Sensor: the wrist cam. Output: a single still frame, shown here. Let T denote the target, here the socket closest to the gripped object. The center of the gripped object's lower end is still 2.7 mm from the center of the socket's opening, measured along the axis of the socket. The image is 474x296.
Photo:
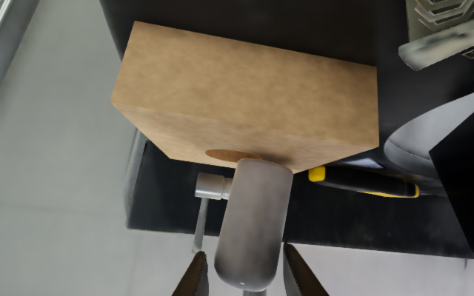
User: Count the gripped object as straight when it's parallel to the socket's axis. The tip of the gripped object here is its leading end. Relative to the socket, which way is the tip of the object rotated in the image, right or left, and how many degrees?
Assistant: Right, 6.1 degrees
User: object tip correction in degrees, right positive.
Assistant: -6.1
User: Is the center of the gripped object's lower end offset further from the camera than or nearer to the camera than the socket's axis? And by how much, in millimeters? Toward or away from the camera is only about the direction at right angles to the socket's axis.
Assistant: Hard to tell from this view: probably between 10.0 mm nearer and 1.0 mm further. I'd look again from closer, or from another side.
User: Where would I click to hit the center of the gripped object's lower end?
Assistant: [265, 165]
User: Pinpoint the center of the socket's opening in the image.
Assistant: [233, 157]
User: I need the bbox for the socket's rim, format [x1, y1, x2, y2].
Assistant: [204, 149, 261, 163]
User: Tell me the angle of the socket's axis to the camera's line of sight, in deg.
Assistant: 78.3°
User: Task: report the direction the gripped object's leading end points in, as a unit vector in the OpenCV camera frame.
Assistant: [0.24, -0.94, 0.24]
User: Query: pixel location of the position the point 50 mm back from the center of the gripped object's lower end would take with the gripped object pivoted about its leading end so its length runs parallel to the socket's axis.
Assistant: [254, 273]
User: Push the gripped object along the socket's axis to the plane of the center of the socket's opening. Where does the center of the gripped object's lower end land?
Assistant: [265, 160]
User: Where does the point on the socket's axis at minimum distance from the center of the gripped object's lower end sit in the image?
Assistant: [232, 162]
